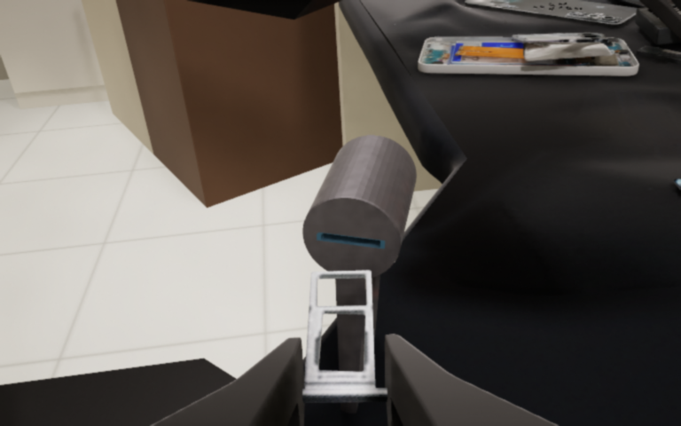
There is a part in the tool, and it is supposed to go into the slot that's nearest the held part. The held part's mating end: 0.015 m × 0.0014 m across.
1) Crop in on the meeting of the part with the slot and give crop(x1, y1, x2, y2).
crop(210, 176, 460, 426)
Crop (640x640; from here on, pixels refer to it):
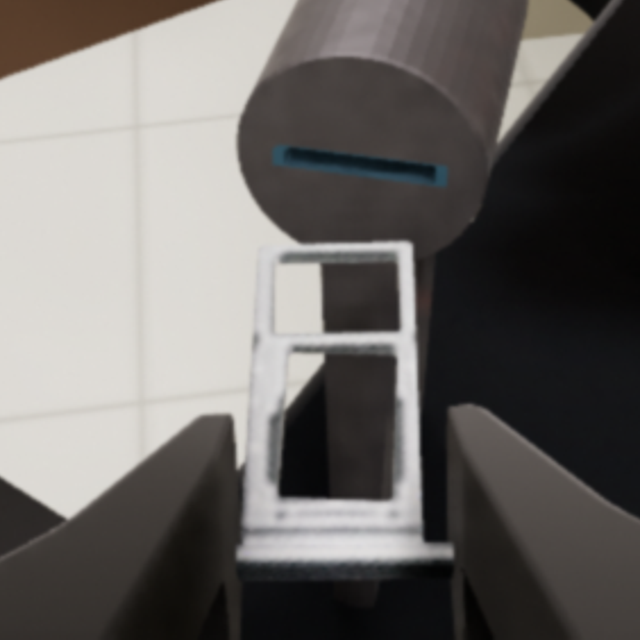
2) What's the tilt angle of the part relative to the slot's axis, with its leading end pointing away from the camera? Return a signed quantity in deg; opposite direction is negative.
-13
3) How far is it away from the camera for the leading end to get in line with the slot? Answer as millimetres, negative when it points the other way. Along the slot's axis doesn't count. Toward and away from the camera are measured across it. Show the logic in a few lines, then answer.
Leading end at [335, 245], slot at [359, 165]
Gap along the axis ≈ 14.0 mm
Pushed straight in, it lands at [364, 163]
Its miss has a component of 4.2 px toward the camera
Scale that way ≈ 7.8 px/mm
Offset = 4.2 / 7.8 = 0.5 mm
=> 0.5
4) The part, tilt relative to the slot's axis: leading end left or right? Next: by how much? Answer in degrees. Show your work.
Leading end at [335, 245]
30 mm back along its center line: [335, 543]
If it were straight, that would be at [253, 476]
The difference has a component of 102.2 px right
At about 12.44 px/mm, that's 102.2 / 12.44 = 8.2 mm
Its back end leans asin(8.2 / 30) = 16° that way, so its leading end points left
=> Left, 16 degrees
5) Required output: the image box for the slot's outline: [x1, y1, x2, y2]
[284, 146, 435, 184]
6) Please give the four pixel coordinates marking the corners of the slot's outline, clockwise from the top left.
[284, 146], [435, 166], [434, 184], [284, 164]
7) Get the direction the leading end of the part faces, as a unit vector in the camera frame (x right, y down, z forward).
[0.00, -0.75, 0.66]
